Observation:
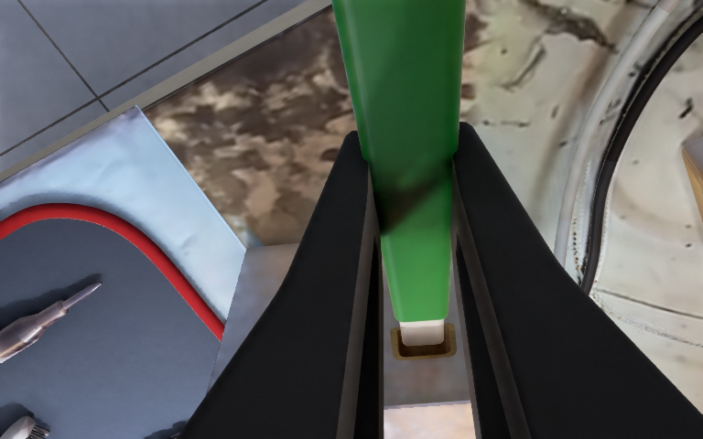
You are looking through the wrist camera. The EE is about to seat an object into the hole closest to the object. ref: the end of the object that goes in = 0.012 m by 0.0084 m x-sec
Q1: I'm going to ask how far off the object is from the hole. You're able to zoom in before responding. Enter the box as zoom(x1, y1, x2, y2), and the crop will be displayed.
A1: zoom(320, 169, 590, 439)
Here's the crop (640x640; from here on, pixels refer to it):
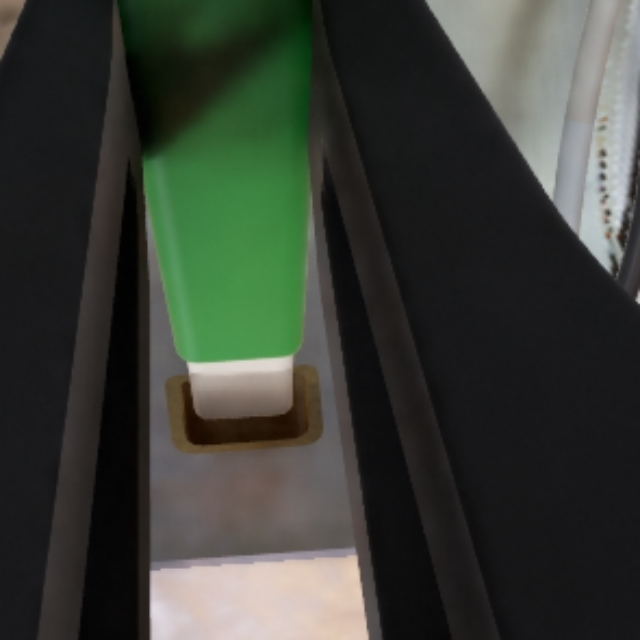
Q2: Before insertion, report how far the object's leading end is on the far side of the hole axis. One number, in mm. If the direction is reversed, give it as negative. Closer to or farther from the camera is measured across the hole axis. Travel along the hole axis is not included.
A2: 0
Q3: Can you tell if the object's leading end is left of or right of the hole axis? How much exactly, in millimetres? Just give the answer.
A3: 0 mm
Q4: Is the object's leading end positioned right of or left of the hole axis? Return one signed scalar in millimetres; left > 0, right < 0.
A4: 0
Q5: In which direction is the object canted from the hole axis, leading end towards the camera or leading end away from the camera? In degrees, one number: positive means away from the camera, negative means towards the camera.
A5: 27
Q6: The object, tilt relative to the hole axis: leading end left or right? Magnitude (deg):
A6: 0°
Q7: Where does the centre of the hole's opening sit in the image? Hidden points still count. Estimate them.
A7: (244, 408)
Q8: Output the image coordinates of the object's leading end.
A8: (241, 387)
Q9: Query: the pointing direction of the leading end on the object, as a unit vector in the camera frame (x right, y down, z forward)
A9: [0.12, 0.50, 0.86]
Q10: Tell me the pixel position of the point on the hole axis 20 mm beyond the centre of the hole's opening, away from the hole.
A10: (229, 252)
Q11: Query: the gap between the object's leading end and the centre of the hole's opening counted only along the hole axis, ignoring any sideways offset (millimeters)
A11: 3
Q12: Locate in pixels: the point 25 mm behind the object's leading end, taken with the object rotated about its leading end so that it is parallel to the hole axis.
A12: (222, 184)
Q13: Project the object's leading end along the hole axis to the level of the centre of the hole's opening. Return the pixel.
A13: (243, 408)
